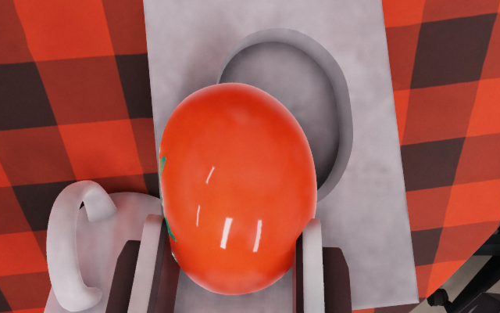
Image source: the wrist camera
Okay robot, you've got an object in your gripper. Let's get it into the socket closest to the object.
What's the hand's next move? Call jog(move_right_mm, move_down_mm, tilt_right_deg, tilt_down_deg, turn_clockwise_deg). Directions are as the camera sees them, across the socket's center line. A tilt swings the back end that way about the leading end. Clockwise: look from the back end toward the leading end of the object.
jog(16.5, -21.2, -3, -14, 0)
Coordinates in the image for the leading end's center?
[236, 184]
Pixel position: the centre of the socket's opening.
[283, 118]
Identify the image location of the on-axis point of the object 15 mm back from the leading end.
[240, 201]
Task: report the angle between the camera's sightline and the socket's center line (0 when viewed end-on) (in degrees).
9
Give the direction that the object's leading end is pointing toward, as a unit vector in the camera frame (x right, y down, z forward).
[-0.07, -0.16, 0.98]
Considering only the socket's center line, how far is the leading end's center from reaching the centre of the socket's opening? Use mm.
Unclear when looking along the axis: about 4 to 20 mm. A side view would settle it.
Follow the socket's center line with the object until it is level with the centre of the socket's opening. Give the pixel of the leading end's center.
[234, 181]
